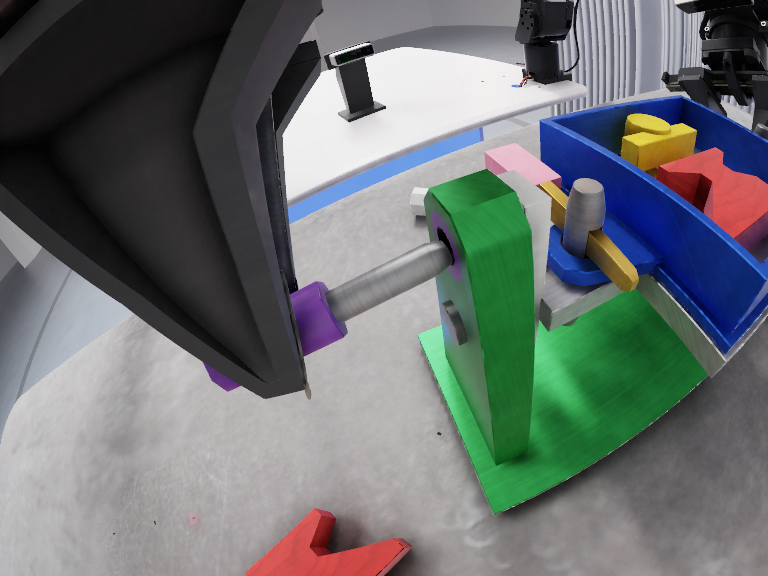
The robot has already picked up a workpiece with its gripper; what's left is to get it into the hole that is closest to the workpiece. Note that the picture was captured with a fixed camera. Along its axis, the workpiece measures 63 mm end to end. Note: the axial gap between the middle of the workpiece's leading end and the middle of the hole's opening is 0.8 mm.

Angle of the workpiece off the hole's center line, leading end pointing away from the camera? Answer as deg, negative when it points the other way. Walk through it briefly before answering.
Leading end at [447, 251]
30 mm back along its center line: [329, 309]
If it were straight, that would be at [325, 302]
The difference has a component of 0.8 px away from the camera
At about 0.73 px/mm, that's 0.8 / 0.73 = 1.1 mm
Its tail end leans asin(1.1 / 30) = 2° that way, so its leading end points towards the camera
So: -2

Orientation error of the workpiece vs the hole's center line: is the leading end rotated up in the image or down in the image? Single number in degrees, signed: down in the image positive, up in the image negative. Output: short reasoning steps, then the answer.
Leading end at [447, 251]
30 mm back along its center line: [329, 309]
If it were straight, that would be at [325, 302]
The difference has a component of 8.7 px down in the image
At about 4.38 px/mm, that's 8.7 / 4.38 = 2.0 mm
Its tail end leans asin(2.0 / 30) = 4° that way, so its leading end points up in the image
So: -4

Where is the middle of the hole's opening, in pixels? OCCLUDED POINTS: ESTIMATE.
[446, 246]

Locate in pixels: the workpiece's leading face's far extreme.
[444, 252]

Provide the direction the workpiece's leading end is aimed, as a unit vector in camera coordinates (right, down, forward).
[0.90, -0.44, -0.03]

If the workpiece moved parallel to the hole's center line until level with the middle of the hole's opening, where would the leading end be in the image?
[450, 250]
